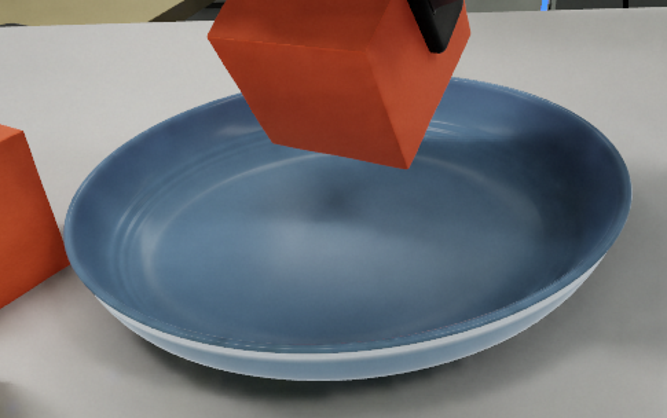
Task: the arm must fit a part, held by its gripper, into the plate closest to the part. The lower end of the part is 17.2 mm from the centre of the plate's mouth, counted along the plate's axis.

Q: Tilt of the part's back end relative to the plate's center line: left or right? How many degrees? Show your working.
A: Lower end at [368, 91]
30 mm back along its center line: [346, 37]
If it were straight, that would be at [365, 12]
The difference has a component of 20.5 px left
At about 2.84 px/mm, that's 20.5 / 2.84 = 7.2 mm
Its back end leans asin(7.2 / 30) = 14° that way, so its lower end points right
So: 14° left
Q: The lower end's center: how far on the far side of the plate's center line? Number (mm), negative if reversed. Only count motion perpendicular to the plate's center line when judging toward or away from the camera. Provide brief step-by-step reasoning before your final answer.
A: Lower end at [368, 91], plate at [326, 170]
Gap along the axis ≈ 17.2 mm
Pushed straight in, it lands at [369, 132]
Its miss has a component of 34.4 px to the far side
Scale that way ≈ 1.13 px/mm
Offset = 34.4 / 1.13 = 30.4 mm
So: 30.4
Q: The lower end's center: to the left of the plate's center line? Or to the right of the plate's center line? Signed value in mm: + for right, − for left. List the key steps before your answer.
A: Lower end at [368, 91], plate at [326, 170]
Gap along the axis ≈ 17.2 mm
Pushed straight in, it lands at [369, 132]
Its miss has a component of 45.3 px right
Scale that way ≈ 2.61 px/mm
Offset = 45.3 / 2.61 = 17.4 mm
So: 17.4
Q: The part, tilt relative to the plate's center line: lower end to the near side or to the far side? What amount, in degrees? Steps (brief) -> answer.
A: If it were straight, the part would be seen about 69° from end-on
It's seen about 42° from end-on
Its back end leans 69 - 42 = 27° to the near side, so its lower end points to the far side
So: 27° to the far side
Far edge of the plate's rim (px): [326, 77]
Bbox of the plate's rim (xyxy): [70, 75, 620, 341]
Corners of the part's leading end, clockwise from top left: [333, 23], [472, 33], [408, 171], [271, 144]
